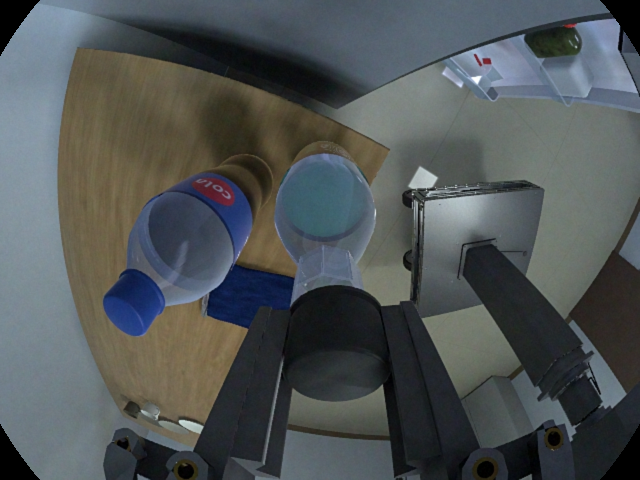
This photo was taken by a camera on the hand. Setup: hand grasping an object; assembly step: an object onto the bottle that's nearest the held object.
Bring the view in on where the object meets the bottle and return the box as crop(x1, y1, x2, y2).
crop(250, 240, 410, 400)
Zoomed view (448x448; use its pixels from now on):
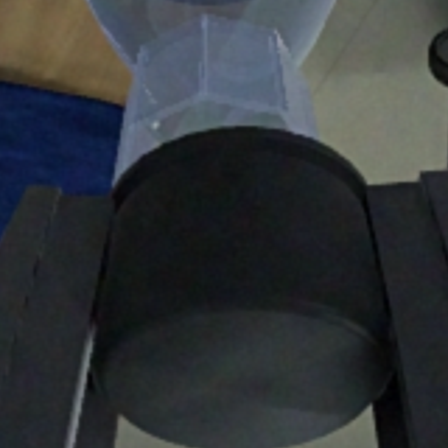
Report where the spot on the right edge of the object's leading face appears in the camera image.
(375, 226)
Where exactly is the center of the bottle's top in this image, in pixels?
(216, 178)
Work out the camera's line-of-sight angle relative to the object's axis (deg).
46 degrees
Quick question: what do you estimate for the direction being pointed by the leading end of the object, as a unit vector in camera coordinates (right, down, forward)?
[0.02, -0.45, 0.89]
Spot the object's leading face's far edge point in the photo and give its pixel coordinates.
(242, 316)
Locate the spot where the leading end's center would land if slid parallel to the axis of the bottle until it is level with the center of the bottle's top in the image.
(237, 186)
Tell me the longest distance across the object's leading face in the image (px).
274 px
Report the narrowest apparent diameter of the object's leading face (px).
190 px
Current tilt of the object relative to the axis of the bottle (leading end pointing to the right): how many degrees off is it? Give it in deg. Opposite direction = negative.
1
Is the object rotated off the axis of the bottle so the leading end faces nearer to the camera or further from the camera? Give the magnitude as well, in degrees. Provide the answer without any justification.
0 degrees
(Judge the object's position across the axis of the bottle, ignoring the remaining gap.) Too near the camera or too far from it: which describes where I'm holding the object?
Too far from it.
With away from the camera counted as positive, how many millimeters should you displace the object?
-1.8 mm
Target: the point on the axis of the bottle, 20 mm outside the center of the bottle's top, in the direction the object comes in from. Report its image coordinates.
(219, 281)
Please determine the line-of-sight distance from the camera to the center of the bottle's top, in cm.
10.6 cm
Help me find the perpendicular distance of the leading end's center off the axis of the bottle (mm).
3.5 mm
